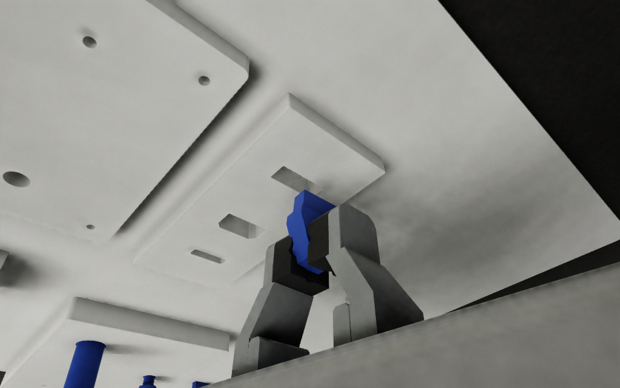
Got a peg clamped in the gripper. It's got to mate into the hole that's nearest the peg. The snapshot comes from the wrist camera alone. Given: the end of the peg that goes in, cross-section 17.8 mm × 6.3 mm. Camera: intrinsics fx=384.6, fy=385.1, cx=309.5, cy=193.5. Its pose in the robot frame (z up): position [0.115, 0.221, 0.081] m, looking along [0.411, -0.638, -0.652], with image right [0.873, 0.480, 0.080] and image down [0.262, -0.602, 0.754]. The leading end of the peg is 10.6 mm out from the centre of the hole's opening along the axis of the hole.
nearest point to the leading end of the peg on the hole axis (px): [299, 204]
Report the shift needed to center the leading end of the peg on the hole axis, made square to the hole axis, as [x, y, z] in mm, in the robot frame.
[-6.7, -3.1, 0.0]
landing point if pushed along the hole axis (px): [316, 182]
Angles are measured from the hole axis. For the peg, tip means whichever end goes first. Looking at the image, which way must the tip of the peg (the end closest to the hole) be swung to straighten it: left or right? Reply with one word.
left
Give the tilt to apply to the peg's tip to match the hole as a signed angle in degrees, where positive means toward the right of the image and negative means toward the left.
-8.2°
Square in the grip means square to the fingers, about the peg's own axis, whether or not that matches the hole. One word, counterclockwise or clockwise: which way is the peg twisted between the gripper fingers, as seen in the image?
counterclockwise
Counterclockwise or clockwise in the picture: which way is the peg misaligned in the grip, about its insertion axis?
counterclockwise
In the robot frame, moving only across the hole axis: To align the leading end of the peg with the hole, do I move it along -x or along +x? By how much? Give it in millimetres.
6.7 mm -x
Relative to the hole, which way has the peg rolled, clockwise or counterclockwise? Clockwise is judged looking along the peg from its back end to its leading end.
counterclockwise
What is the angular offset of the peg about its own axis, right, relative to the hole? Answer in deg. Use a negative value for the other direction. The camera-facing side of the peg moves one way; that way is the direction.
-5.8
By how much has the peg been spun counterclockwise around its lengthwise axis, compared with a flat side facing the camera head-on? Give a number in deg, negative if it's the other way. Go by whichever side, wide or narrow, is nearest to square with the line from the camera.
-35.2
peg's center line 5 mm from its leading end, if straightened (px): [320, 214]
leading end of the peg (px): [318, 203]
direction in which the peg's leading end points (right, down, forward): [0.06, -0.76, 0.65]
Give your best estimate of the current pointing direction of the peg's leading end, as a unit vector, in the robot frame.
[0.12, 0.07, -0.99]
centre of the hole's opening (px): [297, 183]
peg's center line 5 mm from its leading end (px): [318, 214]
